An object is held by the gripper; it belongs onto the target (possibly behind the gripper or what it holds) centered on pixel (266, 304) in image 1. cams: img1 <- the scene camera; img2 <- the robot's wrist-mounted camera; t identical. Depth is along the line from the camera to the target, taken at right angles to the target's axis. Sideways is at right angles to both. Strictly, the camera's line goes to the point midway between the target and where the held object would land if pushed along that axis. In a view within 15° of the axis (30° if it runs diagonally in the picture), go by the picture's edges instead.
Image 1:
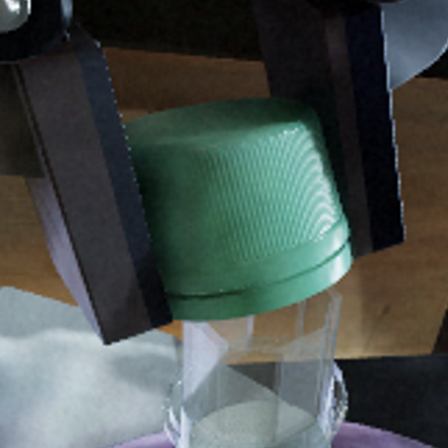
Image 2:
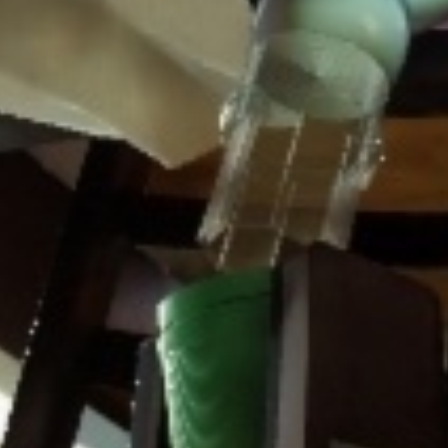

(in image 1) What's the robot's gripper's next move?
Tilt the object's rear end 16.1 degrees to the right and 18.8 degrees toward the viewer, pivoting on its leading end. Move the object 3.5 mm away from the viewer. Then push it straight on.
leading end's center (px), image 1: [255, 279]
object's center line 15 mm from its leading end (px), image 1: [225, 176]
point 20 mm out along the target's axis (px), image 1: [274, 193]
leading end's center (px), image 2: [251, 297]
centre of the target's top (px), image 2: [268, 259]
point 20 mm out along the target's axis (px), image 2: [230, 395]
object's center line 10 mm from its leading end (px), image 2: [263, 373]
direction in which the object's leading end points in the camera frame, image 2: [-0.14, -0.88, 0.45]
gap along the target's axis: 7.8 mm
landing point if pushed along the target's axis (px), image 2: [266, 246]
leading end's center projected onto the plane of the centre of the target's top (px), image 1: [252, 320]
